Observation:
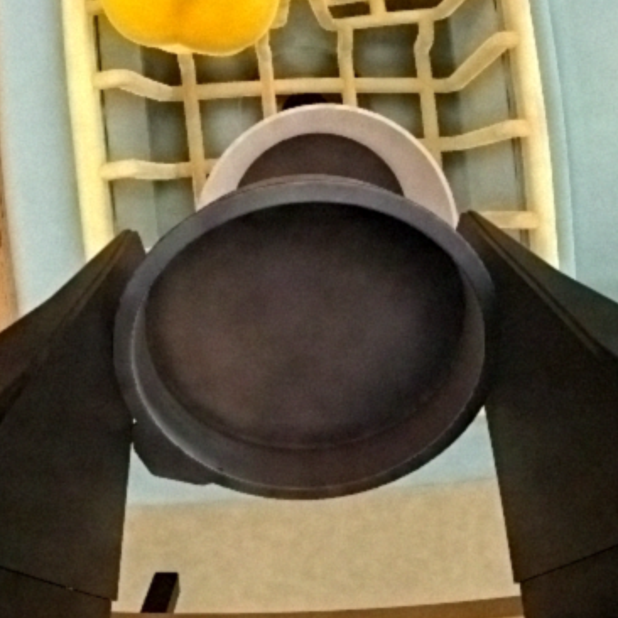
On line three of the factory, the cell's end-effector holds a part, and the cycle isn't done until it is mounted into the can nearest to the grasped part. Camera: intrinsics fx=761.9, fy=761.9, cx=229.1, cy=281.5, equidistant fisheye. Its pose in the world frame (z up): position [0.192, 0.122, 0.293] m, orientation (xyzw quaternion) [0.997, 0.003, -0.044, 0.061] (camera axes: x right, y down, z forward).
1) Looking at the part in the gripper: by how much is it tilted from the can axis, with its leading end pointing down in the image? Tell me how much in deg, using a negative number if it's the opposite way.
-24

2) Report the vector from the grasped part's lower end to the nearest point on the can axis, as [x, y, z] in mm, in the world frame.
[5.2, 13.4, 0.0]

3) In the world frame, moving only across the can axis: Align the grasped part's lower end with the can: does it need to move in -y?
no

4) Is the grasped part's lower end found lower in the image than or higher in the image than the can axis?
lower

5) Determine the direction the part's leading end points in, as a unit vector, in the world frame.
[-0.04, 0.41, -0.91]

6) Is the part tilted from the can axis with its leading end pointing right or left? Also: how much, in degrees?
2 degrees left
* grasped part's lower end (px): (306, 326)
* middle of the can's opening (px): (327, 237)
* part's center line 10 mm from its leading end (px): (309, 359)
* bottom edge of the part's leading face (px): (300, 446)
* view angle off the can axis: 4 degrees
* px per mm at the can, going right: 4.3
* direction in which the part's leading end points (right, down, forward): [0.04, -0.51, 0.86]

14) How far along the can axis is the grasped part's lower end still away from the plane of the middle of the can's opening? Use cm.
Unclear from nearly end-on: probably 3.2 to 5 cm. A side view would help.
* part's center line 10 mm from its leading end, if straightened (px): (307, 336)
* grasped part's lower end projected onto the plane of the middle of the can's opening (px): (304, 294)
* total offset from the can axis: 1.4 cm
